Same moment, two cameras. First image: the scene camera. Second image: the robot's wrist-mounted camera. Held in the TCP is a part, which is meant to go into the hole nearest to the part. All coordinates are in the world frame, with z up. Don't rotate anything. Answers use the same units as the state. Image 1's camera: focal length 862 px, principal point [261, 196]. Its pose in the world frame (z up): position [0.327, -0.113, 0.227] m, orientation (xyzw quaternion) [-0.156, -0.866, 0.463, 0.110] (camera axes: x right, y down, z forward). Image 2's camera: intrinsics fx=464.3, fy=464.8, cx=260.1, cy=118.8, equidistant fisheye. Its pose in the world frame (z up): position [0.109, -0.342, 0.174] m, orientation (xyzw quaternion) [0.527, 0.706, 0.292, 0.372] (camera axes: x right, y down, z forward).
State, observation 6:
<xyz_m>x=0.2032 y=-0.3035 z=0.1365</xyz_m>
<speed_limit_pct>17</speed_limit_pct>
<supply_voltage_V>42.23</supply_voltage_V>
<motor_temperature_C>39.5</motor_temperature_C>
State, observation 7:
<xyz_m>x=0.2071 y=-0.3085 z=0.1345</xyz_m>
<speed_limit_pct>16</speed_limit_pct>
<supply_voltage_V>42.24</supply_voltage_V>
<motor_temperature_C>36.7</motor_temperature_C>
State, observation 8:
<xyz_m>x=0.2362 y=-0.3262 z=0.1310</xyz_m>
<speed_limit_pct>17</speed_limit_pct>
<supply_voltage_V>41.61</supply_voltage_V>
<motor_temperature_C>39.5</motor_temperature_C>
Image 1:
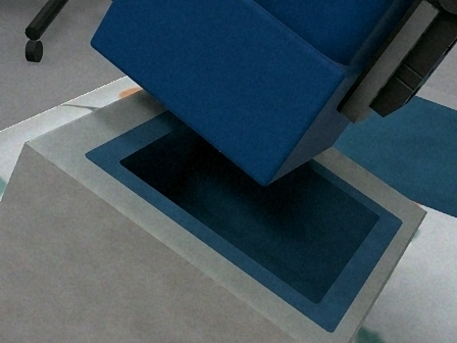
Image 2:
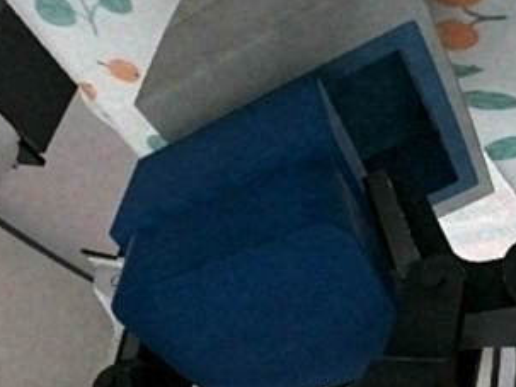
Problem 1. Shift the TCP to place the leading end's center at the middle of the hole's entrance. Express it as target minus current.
x=-0.0041 y=0.0254 z=-0.0175
